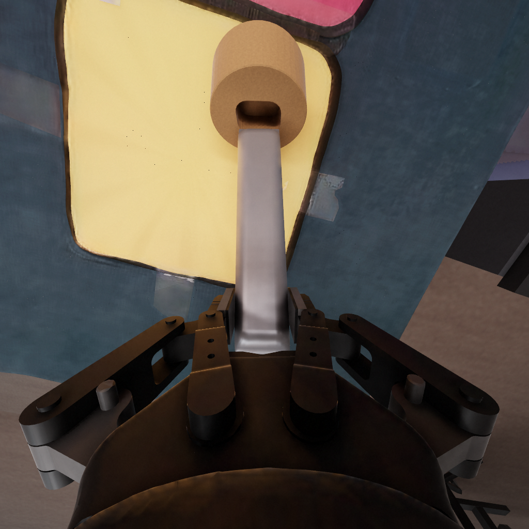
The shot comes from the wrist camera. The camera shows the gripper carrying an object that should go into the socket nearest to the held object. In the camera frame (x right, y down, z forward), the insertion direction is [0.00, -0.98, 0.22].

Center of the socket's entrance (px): [258, 118]
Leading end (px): [259, 128]
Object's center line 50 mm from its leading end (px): [259, 176]
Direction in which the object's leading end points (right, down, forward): [-0.02, -0.96, 0.26]
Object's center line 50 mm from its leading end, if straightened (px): [259, 177]
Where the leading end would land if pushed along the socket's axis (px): [259, 128]
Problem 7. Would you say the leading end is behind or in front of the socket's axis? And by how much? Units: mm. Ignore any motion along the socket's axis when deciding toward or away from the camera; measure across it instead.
Behind, 10.2 mm
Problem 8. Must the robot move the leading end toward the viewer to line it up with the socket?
Yes
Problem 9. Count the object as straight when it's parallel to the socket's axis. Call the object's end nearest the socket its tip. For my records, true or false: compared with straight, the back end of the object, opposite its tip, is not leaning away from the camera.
True
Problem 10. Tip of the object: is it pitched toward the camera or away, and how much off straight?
Away, 3°
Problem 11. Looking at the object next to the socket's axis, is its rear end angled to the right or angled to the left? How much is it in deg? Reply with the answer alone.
Right, 1 degree
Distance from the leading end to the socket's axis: 10.2 mm
